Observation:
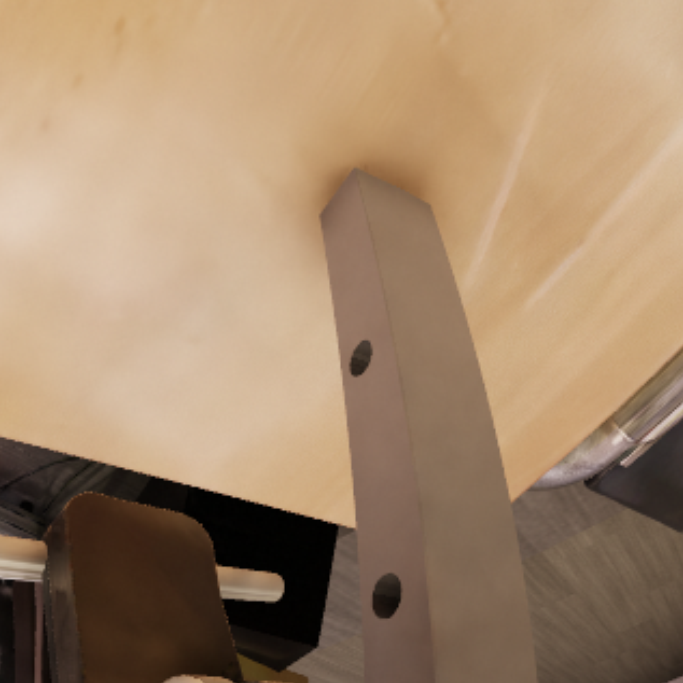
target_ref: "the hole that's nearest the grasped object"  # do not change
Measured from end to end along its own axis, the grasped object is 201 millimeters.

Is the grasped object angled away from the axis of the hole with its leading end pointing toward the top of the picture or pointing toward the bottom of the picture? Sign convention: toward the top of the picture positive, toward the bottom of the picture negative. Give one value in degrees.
4

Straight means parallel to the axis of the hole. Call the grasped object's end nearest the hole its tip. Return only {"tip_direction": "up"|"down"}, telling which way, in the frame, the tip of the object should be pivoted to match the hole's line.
{"tip_direction": "down"}

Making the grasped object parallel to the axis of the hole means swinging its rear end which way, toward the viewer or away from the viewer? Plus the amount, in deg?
away, 18°

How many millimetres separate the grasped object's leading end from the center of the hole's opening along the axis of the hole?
22.3 mm

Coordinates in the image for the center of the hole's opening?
[386, 596]

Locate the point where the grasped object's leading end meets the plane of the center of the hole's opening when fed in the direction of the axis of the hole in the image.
[389, 609]

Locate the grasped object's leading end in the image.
[275, 587]

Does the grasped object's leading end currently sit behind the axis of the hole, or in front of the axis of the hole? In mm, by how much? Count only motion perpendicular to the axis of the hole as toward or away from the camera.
in front, 1.7 mm

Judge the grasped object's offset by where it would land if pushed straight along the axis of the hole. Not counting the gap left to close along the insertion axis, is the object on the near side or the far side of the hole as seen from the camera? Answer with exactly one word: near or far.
near

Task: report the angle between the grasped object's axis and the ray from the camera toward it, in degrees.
45°

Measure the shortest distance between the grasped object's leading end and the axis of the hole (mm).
2.7 mm
